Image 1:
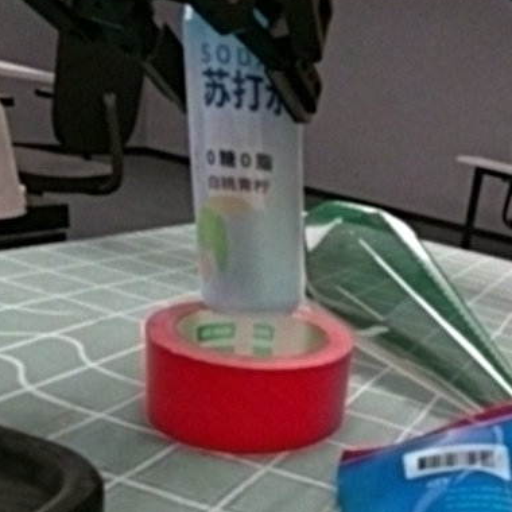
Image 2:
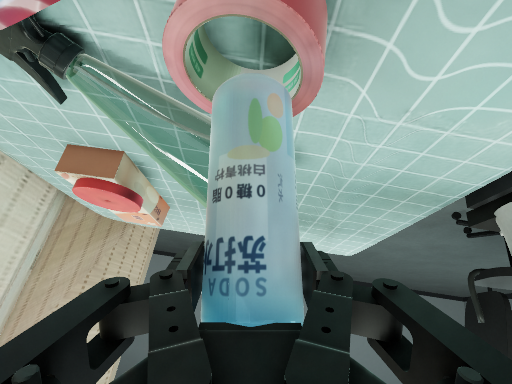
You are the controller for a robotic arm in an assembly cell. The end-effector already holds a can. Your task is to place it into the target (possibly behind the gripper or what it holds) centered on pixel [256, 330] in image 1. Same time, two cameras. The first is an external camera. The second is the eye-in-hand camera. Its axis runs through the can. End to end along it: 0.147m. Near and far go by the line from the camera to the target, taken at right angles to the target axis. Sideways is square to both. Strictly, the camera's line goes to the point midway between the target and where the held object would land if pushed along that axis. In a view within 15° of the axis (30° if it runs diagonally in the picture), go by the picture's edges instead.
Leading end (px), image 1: [254, 311]
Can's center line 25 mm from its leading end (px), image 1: [252, 264]
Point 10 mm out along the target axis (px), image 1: [257, 312]
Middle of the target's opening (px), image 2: [242, 74]
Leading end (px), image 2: [252, 95]
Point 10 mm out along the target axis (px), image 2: [239, 86]
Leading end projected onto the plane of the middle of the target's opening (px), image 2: [253, 88]
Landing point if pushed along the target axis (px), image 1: [253, 321]
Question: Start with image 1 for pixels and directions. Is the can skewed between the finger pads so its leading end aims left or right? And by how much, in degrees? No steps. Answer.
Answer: 0.7° right
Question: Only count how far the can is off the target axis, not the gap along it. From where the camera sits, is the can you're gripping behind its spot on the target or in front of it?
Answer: Behind
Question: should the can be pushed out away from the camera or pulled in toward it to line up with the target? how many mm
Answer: pulled in toward the camera, 12.8 mm
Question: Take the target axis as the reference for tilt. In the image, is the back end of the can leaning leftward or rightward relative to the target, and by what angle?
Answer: Leftward, 5.3°
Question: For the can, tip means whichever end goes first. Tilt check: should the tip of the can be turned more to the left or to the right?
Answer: left
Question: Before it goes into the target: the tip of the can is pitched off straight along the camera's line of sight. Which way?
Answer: Toward the lens
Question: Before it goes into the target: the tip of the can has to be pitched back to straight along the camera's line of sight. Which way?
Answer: Away from the lens
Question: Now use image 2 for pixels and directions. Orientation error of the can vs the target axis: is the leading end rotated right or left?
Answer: Left
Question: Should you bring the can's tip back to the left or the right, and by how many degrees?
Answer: The right, 9.7°
